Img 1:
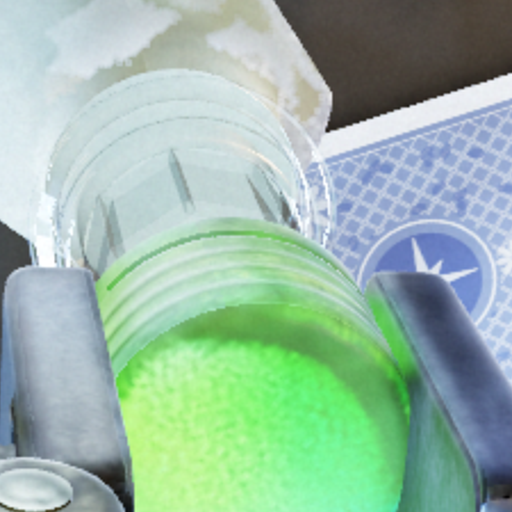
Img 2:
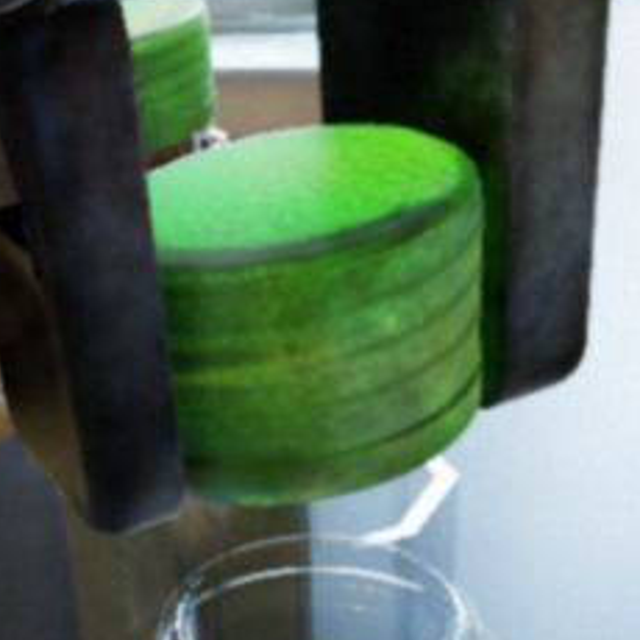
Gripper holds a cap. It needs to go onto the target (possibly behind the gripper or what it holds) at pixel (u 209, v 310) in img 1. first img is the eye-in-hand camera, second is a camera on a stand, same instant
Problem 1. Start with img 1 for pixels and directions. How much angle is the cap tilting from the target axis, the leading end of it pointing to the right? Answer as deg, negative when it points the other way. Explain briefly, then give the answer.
Leading end at (220, 358)
10 mm back along its center line: (239, 412)
If it were straight, that would be at (237, 411)
The difference has a component of 1.3 px to the right
At about 12.71 px/mm, that's 1.3 / 12.71 = 0.1 mm
Its tail end leans asin(0.1 / 10) = 1° that way, so its leading end points to the left
=> -1

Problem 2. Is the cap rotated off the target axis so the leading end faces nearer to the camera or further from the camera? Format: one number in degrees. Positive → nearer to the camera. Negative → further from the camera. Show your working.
Leading end at (220, 358)
10 mm back along its center line: (239, 412)
If it were straight, that would be at (237, 411)
The difference has a component of 1.8 px further from the camera
At about 11.37 px/mm, that's 1.8 / 11.37 = 0.2 mm
Its tail end leans asin(0.2 / 10) = 1° that way, so its leading end points nearer to the camera
=> +1

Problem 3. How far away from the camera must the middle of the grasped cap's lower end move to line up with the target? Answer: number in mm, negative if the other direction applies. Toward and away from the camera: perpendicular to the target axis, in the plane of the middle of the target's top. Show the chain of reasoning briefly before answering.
Img 1: leading end at (220, 358), target at (209, 310)
Img 2: leading end at (284, 410), target at (305, 481)
Let g be the gap along the axis, d the offset away from img 1's camera, and s the offset to the right in img 1
s ≈ -0.3 mm
In img 1 it looks 4.1 mm out along the axis: 0.41 g + 0.91 d = 4.1
In img 2 it looks 5.5 mm out along the axis: 0.83 g + 0.37 d - 0.42 s = 5.5
Solving: g = 5.6 mm, d = 2.0 mm
=> -2.0

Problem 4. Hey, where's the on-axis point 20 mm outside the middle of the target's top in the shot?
(242, 412)

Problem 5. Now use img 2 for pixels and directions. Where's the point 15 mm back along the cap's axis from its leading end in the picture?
(271, 228)

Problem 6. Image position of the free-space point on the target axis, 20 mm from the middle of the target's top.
(296, 241)

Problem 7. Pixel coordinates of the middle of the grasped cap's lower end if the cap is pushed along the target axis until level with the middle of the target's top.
(287, 470)

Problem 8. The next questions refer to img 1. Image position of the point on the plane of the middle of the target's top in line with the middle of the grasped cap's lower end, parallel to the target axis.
(212, 331)

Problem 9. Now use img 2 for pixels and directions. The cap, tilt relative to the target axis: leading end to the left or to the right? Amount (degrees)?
right, 1°

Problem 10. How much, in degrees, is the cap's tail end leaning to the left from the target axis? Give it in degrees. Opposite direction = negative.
+1
